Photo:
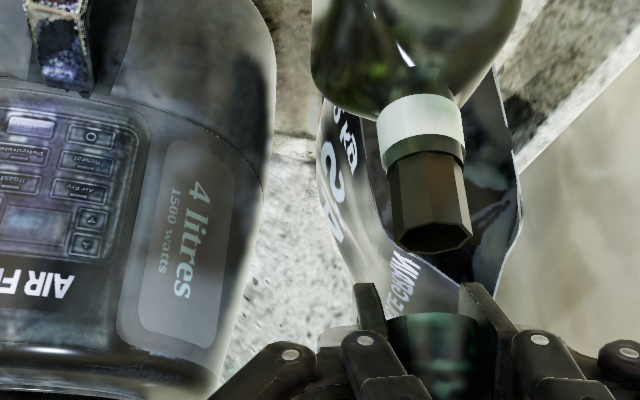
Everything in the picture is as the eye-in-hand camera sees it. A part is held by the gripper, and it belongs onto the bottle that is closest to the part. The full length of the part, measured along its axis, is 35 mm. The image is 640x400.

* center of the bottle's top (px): [432, 238]
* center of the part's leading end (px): [426, 328]
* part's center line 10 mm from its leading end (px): [430, 361]
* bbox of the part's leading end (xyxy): [375, 312, 478, 341]
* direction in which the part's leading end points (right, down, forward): [0.00, -0.86, 0.52]
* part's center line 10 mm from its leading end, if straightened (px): [429, 361]
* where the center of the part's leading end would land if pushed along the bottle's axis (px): [417, 241]

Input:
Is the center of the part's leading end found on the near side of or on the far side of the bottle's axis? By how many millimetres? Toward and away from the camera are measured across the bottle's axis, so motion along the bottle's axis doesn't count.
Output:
1 mm to the far side

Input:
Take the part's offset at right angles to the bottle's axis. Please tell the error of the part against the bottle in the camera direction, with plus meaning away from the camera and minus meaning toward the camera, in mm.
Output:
+1 mm
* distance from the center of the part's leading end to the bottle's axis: 5 mm
